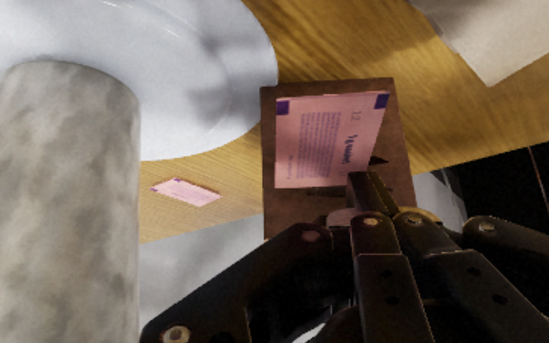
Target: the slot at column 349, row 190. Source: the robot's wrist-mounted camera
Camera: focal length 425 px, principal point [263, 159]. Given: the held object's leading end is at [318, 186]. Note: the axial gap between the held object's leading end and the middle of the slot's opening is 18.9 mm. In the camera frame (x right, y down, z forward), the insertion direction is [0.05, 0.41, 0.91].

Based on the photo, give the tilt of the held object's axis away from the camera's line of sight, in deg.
26°
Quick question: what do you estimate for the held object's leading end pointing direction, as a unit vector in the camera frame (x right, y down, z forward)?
[0.04, 0.48, 0.87]
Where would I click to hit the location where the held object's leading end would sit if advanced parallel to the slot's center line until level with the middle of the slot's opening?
[315, 201]
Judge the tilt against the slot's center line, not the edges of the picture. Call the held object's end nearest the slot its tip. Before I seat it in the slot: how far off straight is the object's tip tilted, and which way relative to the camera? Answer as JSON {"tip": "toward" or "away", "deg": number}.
{"tip": "toward", "deg": 5}
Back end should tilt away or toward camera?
toward
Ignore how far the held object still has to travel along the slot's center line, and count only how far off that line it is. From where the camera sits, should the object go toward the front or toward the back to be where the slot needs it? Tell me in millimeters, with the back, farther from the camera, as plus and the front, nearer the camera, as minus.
+9.4 mm
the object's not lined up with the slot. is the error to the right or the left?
to the left
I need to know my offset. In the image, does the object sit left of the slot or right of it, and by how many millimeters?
Left of it, 13.1 mm
